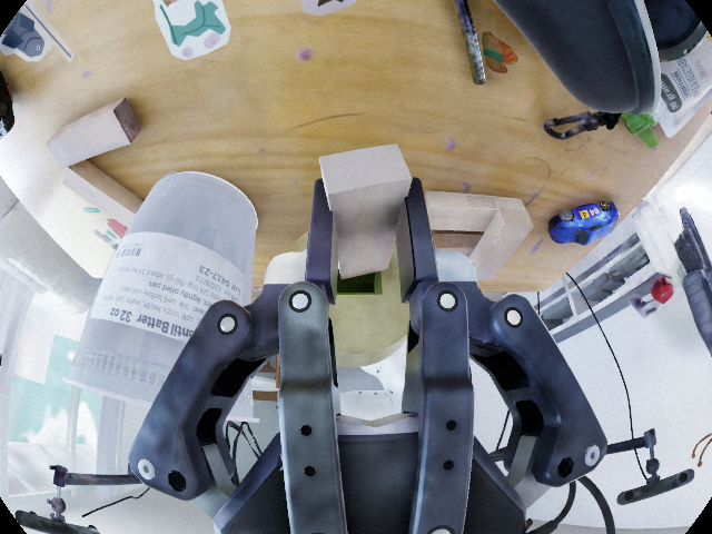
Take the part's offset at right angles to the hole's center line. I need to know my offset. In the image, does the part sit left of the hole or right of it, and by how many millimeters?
Right of it, 4.1 mm
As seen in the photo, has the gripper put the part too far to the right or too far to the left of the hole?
It has put it too far to the right.
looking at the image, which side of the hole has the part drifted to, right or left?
right
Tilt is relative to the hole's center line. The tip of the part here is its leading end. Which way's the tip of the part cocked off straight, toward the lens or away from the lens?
Away
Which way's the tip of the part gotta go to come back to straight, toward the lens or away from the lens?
Toward
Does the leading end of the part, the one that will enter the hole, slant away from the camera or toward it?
away
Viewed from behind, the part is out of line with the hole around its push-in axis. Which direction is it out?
Counterclockwise
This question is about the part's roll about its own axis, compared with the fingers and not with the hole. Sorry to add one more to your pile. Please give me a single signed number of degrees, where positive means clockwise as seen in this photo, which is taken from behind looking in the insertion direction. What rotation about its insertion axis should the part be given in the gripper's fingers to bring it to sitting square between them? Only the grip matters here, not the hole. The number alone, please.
13
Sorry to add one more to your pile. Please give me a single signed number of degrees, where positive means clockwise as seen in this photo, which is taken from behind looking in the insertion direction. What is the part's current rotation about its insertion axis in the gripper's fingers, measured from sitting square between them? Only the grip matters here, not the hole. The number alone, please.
-13
